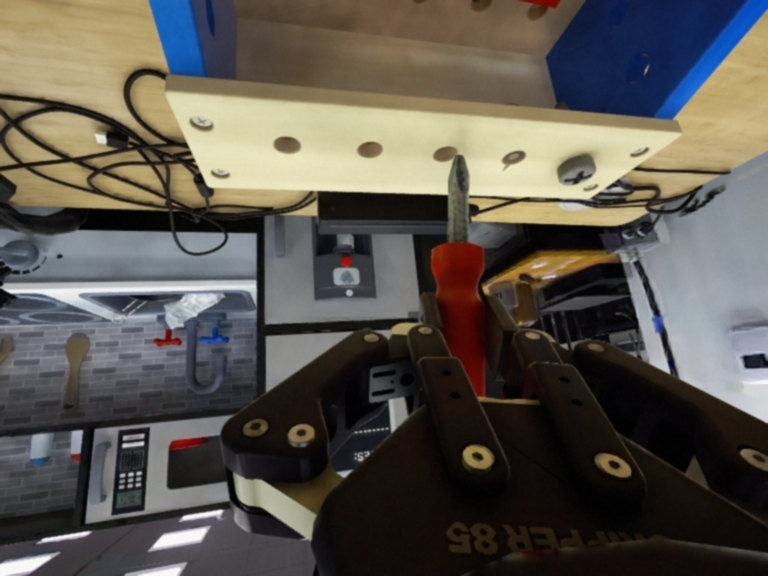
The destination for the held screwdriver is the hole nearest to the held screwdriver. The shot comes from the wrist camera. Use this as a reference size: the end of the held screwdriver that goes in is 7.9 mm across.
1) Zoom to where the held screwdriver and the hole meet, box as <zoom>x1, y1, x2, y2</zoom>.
<zoom>420, 120, 520, 220</zoom>
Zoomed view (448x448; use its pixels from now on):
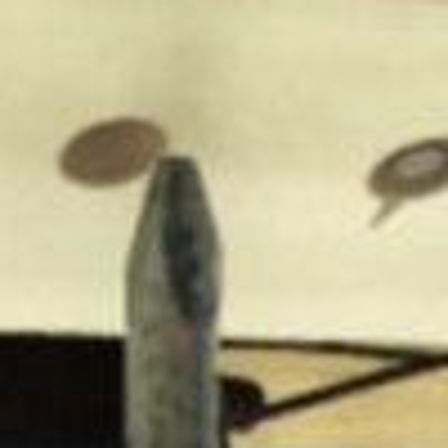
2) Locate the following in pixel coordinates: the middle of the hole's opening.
(113, 154)
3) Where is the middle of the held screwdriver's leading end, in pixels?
(175, 163)
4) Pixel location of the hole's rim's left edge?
(62, 166)
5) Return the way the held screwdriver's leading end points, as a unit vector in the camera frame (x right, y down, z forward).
[0.07, -0.97, 0.25]
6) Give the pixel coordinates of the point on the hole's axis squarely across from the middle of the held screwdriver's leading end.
(118, 185)
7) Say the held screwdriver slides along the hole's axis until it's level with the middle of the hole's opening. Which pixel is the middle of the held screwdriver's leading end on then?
(170, 133)
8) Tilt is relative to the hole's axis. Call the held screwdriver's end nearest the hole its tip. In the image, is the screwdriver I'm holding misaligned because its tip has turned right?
Yes
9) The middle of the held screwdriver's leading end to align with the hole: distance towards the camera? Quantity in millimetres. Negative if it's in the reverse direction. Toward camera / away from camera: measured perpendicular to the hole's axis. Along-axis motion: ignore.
-1.6
